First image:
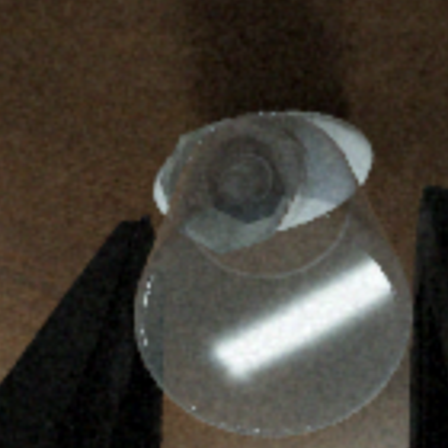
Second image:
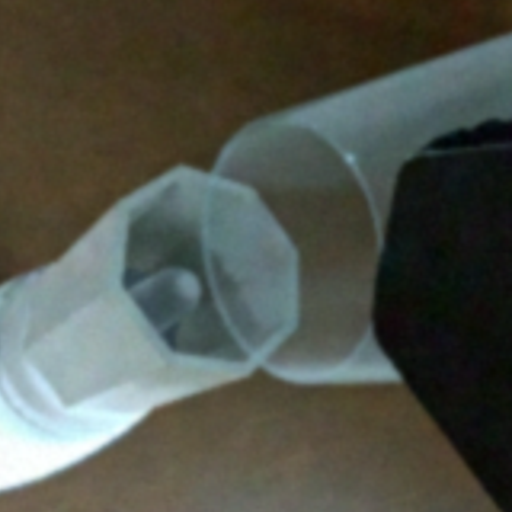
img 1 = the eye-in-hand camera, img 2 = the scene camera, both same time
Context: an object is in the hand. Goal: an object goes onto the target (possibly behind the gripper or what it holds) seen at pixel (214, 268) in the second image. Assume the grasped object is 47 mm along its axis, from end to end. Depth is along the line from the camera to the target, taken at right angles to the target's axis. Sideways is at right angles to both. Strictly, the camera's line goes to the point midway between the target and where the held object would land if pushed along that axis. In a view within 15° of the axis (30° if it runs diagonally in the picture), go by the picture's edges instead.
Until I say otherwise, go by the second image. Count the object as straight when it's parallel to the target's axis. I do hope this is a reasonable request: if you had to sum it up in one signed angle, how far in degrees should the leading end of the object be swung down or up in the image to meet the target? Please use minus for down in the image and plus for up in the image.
-14.0°
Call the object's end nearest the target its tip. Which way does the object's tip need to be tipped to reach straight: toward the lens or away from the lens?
Away from the lens, by 4.9°.
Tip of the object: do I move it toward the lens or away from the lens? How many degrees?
Away from the lens, 4.9°
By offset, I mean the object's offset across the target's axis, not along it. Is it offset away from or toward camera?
Away
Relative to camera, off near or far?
Far
